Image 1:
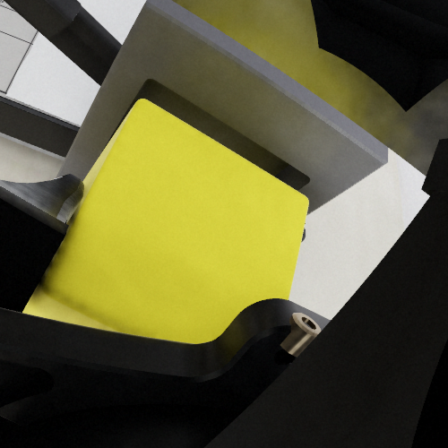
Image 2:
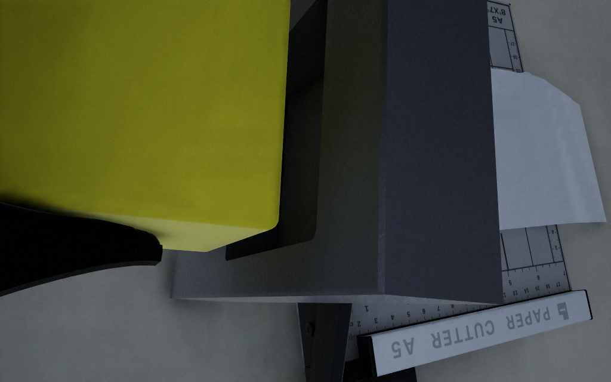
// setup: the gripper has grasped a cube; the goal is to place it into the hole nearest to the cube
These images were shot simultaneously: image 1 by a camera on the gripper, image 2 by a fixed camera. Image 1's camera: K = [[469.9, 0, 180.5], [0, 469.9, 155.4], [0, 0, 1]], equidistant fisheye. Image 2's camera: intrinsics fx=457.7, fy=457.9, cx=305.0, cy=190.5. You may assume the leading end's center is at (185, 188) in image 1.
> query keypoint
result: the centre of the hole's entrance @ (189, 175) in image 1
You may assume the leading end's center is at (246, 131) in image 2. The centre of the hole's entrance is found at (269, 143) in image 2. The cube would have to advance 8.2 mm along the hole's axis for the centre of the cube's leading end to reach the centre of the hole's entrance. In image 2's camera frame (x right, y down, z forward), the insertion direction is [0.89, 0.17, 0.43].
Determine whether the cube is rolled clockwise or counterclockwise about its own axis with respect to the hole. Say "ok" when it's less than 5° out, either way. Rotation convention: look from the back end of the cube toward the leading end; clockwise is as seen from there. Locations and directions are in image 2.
ok

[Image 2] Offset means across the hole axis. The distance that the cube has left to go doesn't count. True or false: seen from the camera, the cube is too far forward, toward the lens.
True

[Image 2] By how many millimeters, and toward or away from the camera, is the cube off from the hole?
3 mm toward the camera.

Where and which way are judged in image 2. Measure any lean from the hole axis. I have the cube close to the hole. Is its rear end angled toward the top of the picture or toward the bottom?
Bottom

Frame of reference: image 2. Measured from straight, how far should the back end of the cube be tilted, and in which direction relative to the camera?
2°, toward the camera

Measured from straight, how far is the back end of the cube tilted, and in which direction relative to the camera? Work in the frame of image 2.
2°, away from the camera
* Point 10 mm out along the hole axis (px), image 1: (180, 197)
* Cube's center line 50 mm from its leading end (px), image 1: (133, 323)
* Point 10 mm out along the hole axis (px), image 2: (235, 135)
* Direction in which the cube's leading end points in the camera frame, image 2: [0.91, 0.13, 0.39]
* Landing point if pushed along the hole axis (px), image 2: (274, 137)
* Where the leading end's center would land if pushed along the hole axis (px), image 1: (192, 170)

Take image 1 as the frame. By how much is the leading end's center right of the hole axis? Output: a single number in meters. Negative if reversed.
0.000

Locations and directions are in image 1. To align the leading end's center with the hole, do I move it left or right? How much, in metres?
0.000 m

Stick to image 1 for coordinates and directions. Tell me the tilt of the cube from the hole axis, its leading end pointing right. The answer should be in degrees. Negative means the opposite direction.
-1

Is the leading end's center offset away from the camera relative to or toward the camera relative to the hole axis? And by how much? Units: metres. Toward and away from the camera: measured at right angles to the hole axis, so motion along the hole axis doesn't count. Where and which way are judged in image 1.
Toward, 0.004 m

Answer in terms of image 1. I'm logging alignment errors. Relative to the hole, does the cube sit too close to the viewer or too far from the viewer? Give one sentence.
It sits too close to the viewer.
